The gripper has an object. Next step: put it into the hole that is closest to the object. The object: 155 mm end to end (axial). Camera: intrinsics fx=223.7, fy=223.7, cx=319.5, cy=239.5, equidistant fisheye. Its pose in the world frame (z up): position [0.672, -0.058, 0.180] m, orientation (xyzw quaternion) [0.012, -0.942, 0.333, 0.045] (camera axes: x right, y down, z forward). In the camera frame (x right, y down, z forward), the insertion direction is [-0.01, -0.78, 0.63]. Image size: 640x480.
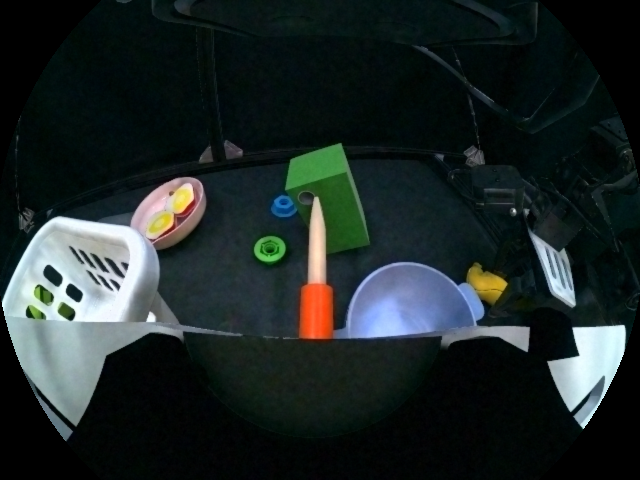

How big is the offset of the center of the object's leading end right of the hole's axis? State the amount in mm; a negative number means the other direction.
9.6

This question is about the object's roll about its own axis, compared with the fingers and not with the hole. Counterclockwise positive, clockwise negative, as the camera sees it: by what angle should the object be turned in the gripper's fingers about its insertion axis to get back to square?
-14°

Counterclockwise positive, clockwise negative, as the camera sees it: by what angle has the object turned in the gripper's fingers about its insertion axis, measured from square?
14°

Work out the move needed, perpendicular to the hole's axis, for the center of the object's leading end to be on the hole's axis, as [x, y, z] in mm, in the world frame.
[9.5, 0.0, -2.4]

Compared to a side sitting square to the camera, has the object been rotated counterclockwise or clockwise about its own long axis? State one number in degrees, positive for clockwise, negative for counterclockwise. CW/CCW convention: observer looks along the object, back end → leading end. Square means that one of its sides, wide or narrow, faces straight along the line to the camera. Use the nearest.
-14

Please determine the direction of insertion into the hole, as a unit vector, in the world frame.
[0.00, -1.00, 0.00]

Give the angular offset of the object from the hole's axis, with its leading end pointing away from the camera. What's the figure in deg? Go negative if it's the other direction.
-5

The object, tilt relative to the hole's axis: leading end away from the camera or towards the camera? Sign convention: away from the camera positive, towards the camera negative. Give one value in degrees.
-5

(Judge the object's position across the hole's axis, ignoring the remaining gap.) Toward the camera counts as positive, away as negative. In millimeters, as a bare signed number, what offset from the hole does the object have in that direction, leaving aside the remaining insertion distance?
1.9

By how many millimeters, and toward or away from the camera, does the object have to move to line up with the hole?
1.9 mm away from the camera.

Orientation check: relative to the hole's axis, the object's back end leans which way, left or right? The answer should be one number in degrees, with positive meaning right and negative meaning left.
-1

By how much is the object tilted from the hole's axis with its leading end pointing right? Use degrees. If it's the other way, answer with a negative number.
1

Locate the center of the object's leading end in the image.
(318, 201)

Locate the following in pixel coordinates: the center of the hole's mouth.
(306, 198)

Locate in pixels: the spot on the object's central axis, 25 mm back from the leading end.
(317, 225)

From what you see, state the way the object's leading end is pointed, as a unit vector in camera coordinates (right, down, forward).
[0.01, -0.83, 0.55]

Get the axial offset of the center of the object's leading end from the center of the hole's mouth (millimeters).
6.8

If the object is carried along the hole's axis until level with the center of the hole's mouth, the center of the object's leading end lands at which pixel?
(318, 196)
